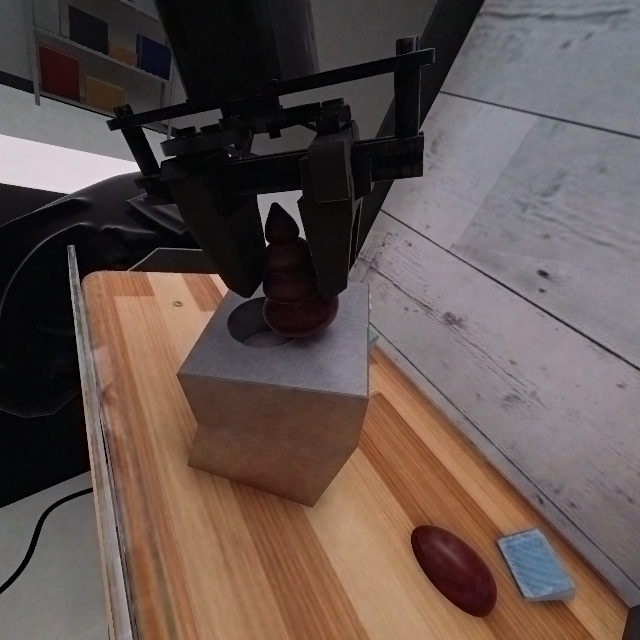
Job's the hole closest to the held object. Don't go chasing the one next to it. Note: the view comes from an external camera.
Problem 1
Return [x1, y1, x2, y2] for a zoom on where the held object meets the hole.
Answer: [170, 140, 400, 370]
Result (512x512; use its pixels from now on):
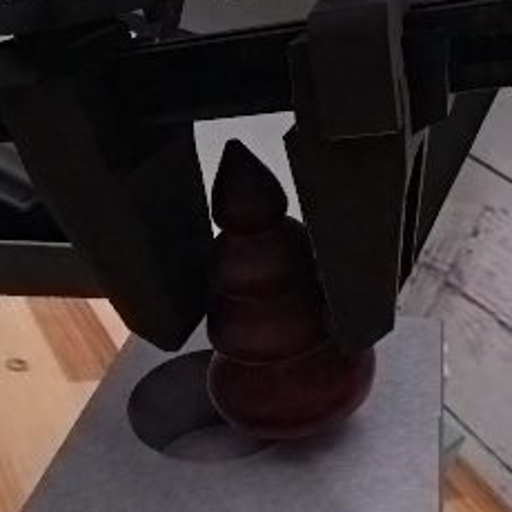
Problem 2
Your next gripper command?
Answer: Tilt the held object's back end 11.7 deg right and 6.1 deg towards the camera, pivoting on its leading end. Move the held object 17.3 mm left and 4.2 mm away from the camera. Then push it straight in.
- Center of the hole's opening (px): (216, 399)
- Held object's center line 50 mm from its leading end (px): (235, 154)
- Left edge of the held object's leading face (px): (228, 412)
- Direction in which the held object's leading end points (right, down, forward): [0.18, 0.79, 0.58]
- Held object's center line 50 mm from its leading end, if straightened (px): (299, 158)
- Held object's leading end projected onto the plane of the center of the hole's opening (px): (299, 408)
